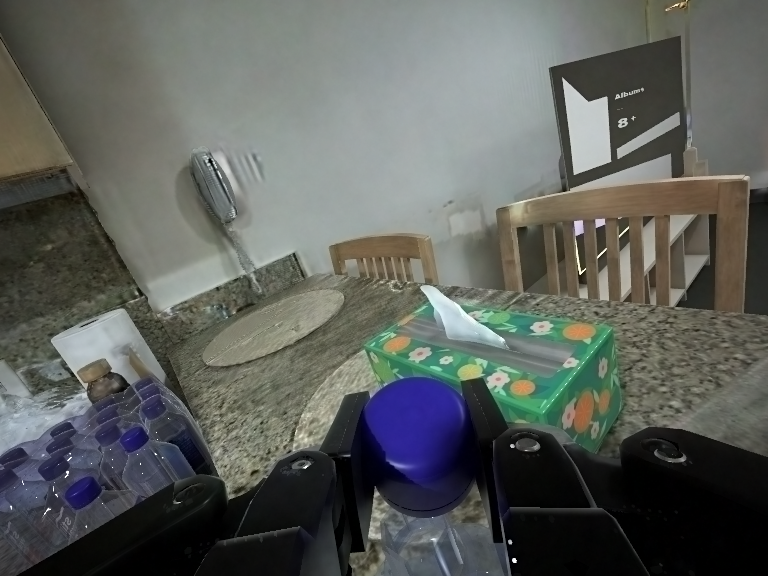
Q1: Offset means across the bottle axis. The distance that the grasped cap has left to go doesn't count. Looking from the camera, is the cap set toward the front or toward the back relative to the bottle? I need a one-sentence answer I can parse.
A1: It is set toward the front.
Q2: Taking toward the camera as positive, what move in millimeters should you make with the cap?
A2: -7.1 mm
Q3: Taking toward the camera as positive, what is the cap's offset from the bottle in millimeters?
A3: 7.1 mm
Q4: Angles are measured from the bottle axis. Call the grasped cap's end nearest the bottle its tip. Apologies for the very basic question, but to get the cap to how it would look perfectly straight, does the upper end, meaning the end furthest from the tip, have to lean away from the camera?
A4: Yes
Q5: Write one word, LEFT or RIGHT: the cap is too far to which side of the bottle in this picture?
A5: RIGHT
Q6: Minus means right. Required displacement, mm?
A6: 9.6 mm
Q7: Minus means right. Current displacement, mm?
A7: -9.6 mm
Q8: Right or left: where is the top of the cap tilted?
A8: right
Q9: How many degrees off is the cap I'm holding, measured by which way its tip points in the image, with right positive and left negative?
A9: -4°
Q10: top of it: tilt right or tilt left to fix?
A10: left
